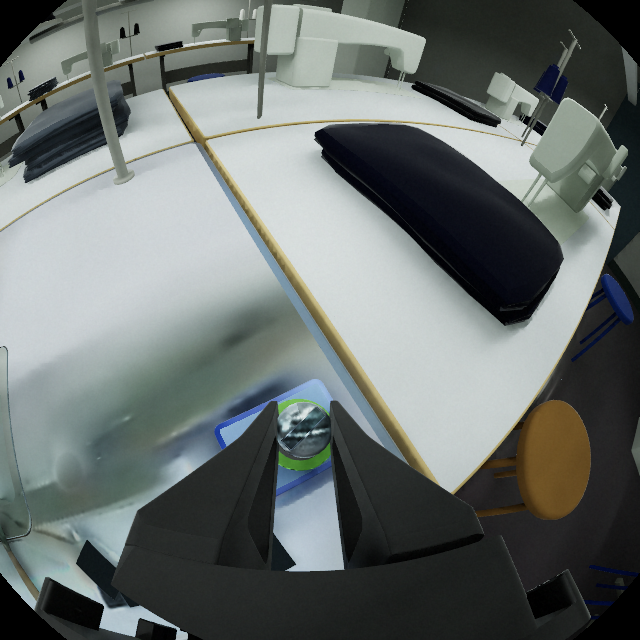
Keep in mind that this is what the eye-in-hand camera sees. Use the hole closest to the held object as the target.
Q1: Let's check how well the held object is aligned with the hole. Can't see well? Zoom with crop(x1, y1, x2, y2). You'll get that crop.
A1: crop(260, 380, 370, 490)
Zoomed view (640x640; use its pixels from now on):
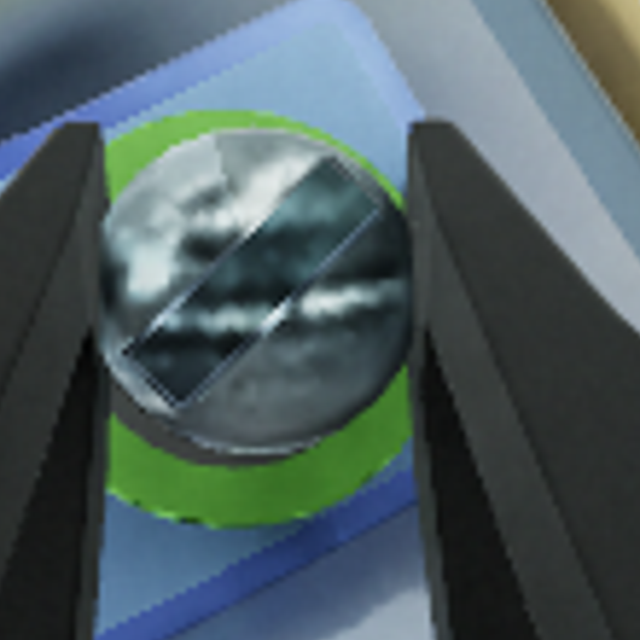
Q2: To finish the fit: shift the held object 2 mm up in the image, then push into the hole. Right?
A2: No. Swing the held object's tail end 5° right, pivoting on its bottom. Then make that move, and guide it straight in.
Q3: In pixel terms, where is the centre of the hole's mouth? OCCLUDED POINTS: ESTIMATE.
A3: (231, 314)
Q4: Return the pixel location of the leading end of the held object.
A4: (256, 301)
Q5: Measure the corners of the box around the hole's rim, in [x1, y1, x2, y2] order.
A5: [94, 182, 367, 448]
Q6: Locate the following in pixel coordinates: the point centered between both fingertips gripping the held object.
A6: (256, 185)
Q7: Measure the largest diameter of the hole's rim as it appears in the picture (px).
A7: 274 px
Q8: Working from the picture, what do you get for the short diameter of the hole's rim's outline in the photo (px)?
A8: 263 px
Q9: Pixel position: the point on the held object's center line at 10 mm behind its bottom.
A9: (255, 285)
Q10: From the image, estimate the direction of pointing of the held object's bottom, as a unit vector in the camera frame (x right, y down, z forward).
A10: [-0.05, 0.49, 0.87]
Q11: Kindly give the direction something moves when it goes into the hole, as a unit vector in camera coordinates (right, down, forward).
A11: [-0.14, 0.50, 0.86]
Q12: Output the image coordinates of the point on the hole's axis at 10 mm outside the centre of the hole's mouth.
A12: (241, 299)
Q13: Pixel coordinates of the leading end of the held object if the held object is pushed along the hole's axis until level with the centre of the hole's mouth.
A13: (233, 332)
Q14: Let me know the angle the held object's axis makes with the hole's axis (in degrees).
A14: 5°
